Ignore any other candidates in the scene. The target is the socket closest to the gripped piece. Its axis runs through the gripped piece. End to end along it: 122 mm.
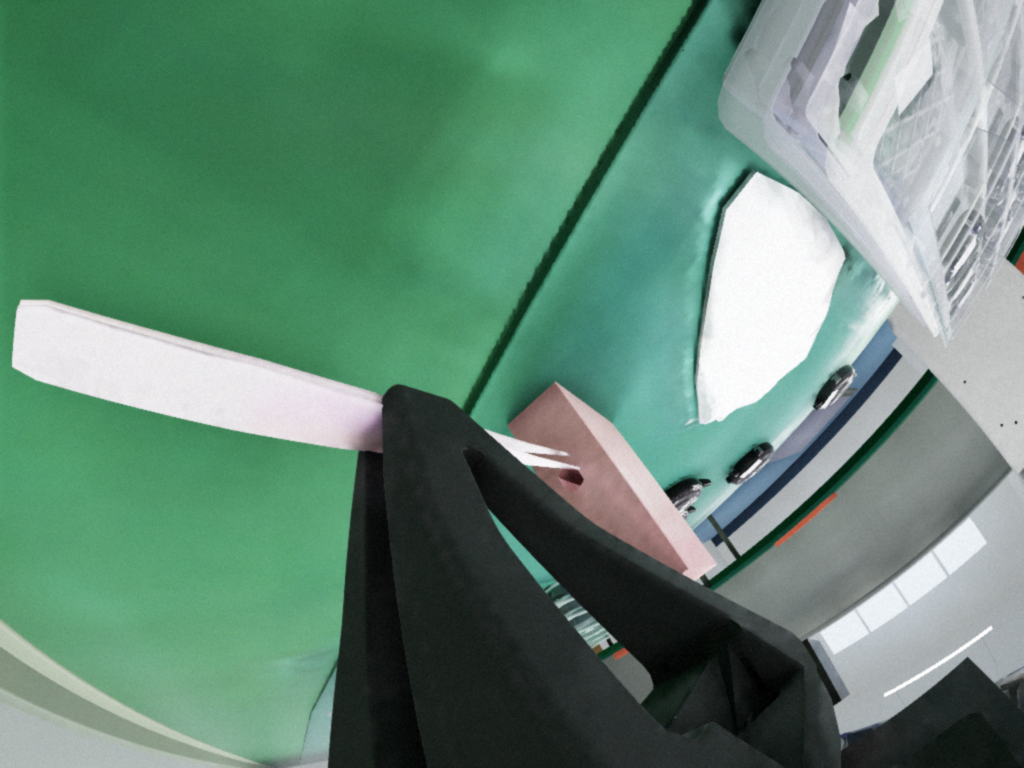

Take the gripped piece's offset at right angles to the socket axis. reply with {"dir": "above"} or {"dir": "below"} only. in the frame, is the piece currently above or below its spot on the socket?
{"dir": "above"}
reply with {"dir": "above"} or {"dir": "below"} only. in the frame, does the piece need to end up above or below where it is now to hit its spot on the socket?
{"dir": "below"}
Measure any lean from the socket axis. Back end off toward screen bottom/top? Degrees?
Toward screen bottom, 7°
